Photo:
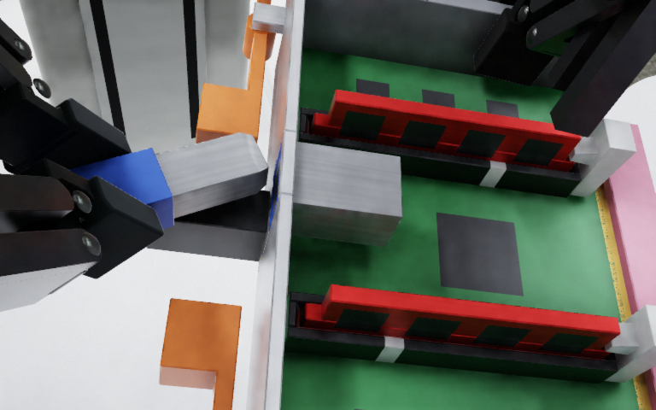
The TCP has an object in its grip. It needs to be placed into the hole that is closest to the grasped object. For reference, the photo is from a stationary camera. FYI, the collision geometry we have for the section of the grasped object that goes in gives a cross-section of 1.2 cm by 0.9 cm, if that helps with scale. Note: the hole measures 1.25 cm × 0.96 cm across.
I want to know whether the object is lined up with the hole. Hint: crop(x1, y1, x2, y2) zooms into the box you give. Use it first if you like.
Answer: crop(110, 0, 350, 240)
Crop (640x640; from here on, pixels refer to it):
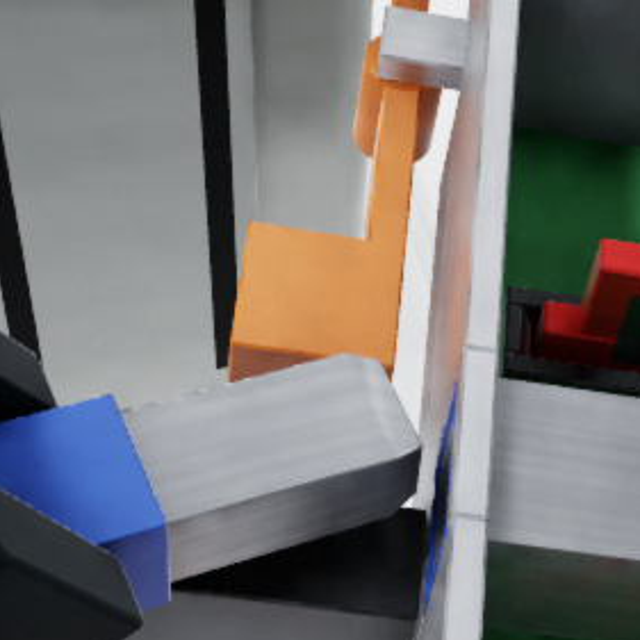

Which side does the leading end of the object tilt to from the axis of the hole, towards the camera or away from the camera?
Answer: Away

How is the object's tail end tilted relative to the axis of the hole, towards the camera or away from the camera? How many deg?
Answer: Towards, 14.2°

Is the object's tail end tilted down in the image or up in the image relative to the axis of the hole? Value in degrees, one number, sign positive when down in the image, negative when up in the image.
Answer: 23.4

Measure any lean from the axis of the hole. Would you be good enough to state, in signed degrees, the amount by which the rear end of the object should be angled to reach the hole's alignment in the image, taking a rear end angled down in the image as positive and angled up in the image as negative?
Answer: -23.4°

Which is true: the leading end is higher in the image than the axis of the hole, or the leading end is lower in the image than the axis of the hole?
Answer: Higher

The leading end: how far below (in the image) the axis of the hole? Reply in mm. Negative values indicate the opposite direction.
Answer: -5.5

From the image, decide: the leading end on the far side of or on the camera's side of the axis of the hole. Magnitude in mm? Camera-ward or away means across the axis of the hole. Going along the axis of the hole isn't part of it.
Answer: Hard to tell from this view: somewhere between 2.0 mm to the camera's side and 8.0 mm to the far side. I'd look again from closer, or from another side.

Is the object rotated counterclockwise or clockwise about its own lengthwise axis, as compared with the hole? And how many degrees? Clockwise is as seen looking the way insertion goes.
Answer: Counterclockwise, 1.3°

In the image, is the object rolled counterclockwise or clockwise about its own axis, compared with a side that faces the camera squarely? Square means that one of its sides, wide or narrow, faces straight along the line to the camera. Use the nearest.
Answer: Counterclockwise
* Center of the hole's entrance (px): (440, 496)
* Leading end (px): (399, 425)
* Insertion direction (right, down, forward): [0.98, 0.14, 0.15]
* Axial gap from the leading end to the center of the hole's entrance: 4.2 mm
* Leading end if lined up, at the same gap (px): (392, 489)
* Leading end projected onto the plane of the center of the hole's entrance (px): (447, 432)
